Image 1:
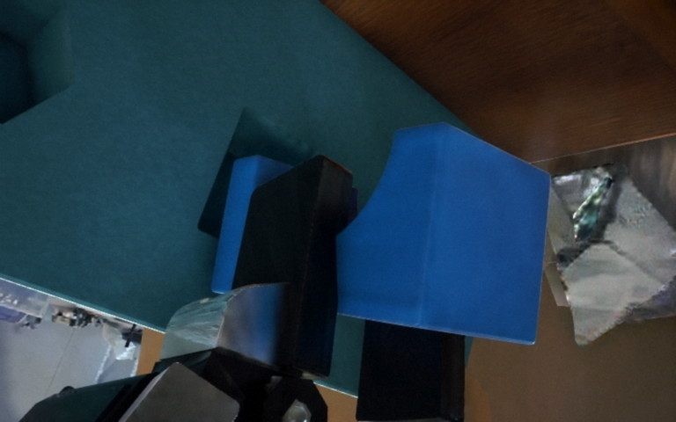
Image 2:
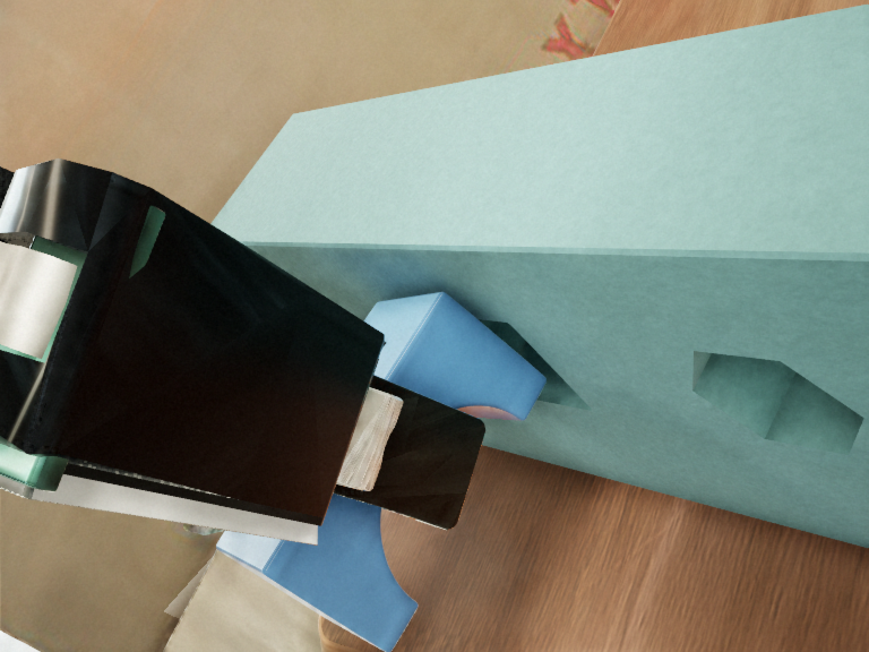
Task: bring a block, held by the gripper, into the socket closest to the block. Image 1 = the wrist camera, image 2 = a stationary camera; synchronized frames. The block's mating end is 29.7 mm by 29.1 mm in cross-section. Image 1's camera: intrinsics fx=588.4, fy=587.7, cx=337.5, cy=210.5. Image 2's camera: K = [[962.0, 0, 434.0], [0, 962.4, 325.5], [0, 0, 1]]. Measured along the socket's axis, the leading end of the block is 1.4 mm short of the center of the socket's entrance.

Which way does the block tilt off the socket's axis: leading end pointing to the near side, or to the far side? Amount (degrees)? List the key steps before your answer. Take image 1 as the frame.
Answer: If it were straight, the block would be seen about 34° from end-on
It's seen about 33° from end-on
Its back end leans 34 - 33 = 1° to the near side, so its leading end points to the far side
Answer: far side, 1 degree

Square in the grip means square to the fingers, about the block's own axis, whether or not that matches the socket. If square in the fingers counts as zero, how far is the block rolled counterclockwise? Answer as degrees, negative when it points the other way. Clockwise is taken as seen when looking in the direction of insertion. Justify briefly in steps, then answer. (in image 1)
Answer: Across its leading end, its midline runs from [264, 300] to [286, 175]
Square in the fingers, that would run from [254, 297] to [296, 179]
So it's rolled about 11° counterclockwise
Answer: 11

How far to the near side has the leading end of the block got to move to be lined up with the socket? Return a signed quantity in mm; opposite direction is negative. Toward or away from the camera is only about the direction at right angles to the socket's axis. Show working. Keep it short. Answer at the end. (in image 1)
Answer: Image 1: leading end at [275, 236], socket at [273, 193]
Image 2: leading end at [460, 338], socket at [501, 360]
Let g be the gap along the axis, d the offset away from image 1's camera, and s the offset downward in image 1
s ≈ 10.1 mm
In image 1 it looks -0.5 mm out along the axis: 0.55 g + 0.83 d - 0.06 s = -0.5
In image 2 it looks 0.3 mm out along the axis: 0.95 g + 0.31 d - 0.07 s = 0.3
Solving: g = 1.3 mm, d = -0.7 mm
Answer: -0.7

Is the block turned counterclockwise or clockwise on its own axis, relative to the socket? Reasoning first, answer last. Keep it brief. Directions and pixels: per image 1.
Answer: Across its leading end, its midline runs from [264, 300] to [286, 175]
Matched to the socket, that would run from [254, 297] to [296, 180]
So it's rolled about 11° counterclockwise
Answer: counterclockwise

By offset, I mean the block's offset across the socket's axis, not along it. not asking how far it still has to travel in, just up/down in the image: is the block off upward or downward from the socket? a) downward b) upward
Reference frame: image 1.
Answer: a

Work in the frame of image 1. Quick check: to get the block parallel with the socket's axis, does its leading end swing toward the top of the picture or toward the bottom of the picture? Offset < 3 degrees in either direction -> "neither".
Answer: neither
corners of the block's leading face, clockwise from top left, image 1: [233, 158], [333, 190], [314, 308], [207, 291]
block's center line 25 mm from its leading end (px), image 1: [345, 237]
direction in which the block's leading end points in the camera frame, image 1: [-0.63, 0.03, 0.77]
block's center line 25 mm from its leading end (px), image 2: [398, 440]
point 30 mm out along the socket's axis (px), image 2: [428, 484]
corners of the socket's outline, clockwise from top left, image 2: [413, 312], [509, 322], [593, 411], [496, 391]
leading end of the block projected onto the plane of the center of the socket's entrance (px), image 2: [463, 332]
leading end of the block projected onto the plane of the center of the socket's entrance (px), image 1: [272, 236]
